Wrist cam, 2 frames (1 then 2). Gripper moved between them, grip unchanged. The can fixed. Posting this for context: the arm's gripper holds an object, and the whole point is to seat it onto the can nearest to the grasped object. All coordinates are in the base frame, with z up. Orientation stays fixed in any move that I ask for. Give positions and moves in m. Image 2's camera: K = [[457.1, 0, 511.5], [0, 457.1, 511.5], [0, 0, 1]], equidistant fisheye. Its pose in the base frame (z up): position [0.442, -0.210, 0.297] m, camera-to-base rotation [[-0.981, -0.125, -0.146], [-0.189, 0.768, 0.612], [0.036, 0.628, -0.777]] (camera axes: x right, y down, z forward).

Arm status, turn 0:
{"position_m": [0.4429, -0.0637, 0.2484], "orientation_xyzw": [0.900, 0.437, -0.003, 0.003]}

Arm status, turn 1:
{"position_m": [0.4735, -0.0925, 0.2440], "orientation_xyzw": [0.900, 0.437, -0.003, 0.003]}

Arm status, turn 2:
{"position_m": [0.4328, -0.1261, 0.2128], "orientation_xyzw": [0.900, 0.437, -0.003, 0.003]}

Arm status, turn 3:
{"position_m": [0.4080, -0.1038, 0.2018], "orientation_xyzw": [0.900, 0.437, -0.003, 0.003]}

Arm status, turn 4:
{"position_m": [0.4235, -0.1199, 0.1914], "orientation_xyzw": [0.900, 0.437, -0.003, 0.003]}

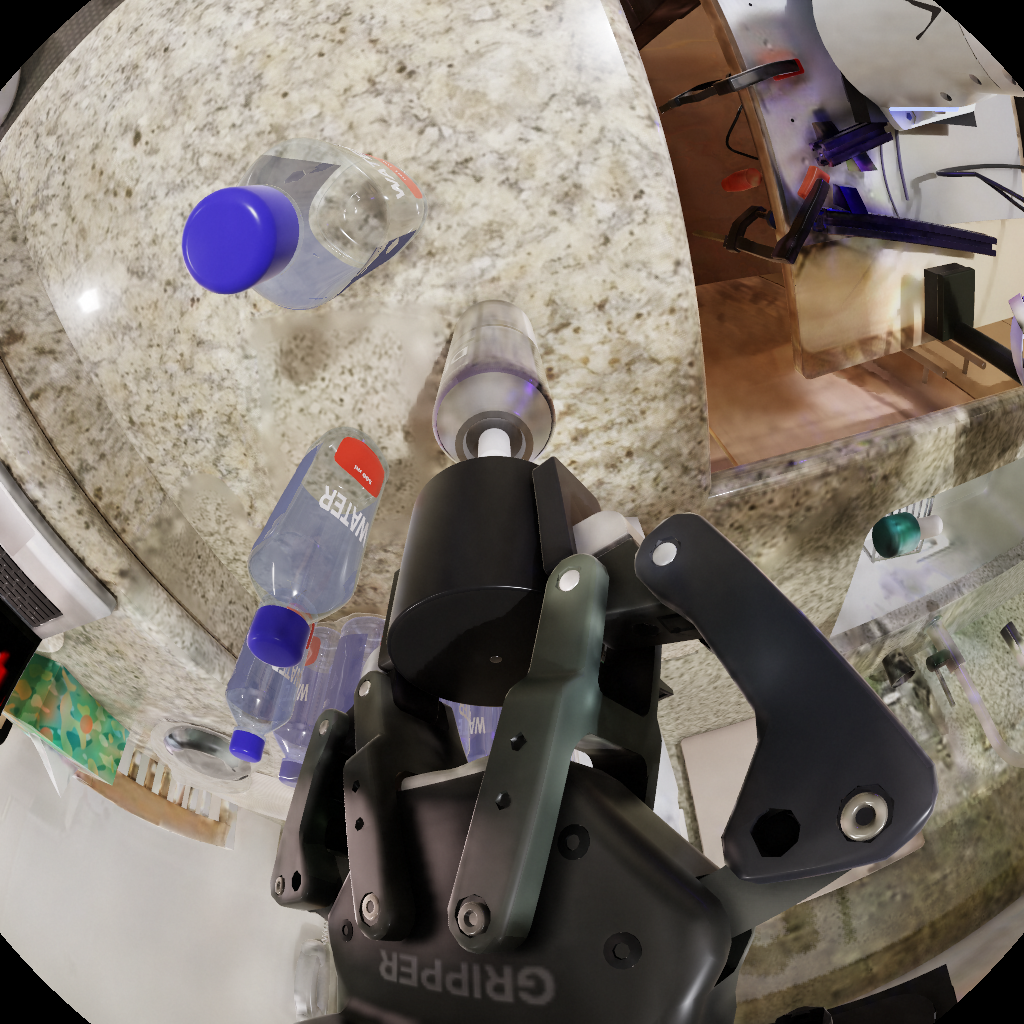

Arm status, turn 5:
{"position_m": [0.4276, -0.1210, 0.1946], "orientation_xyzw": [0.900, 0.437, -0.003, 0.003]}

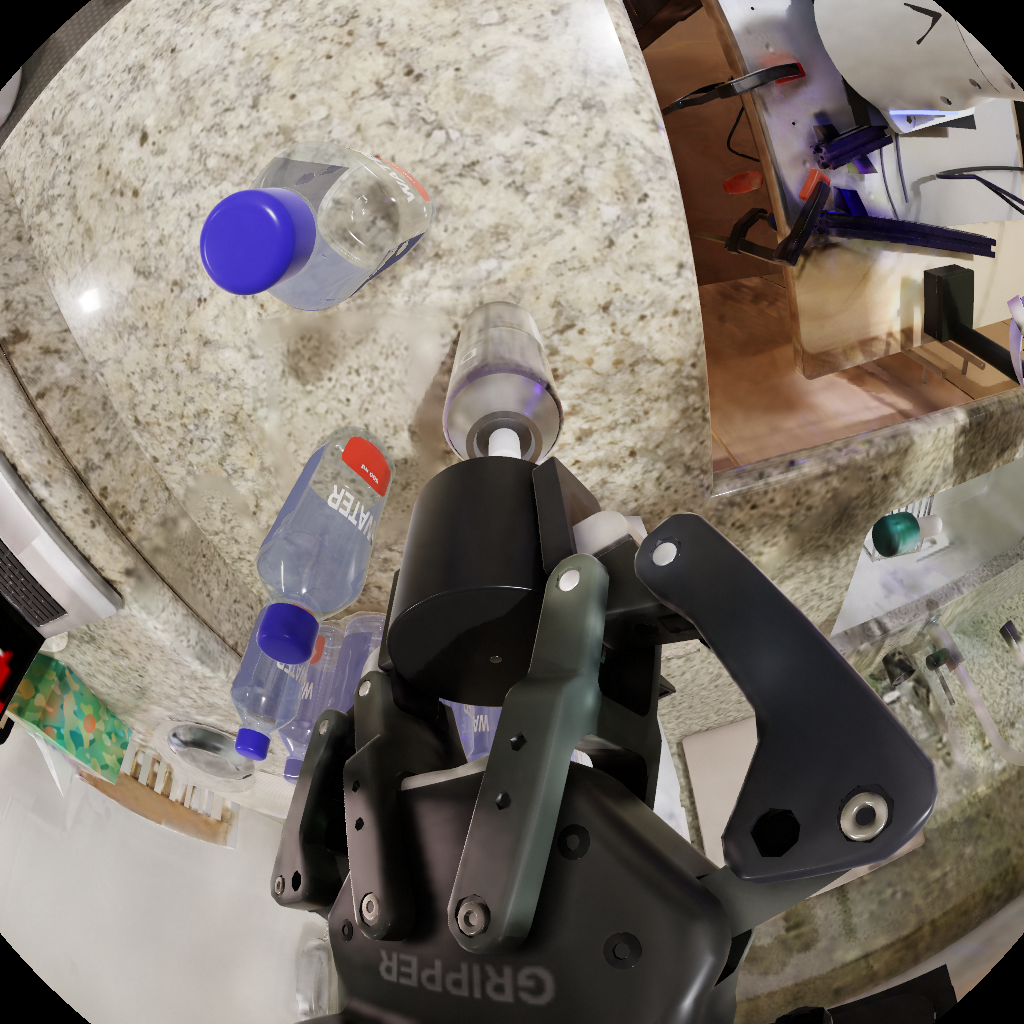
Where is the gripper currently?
[0.4276, -0.1210, 0.1946]
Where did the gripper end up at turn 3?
[0.4080, -0.1038, 0.2018]
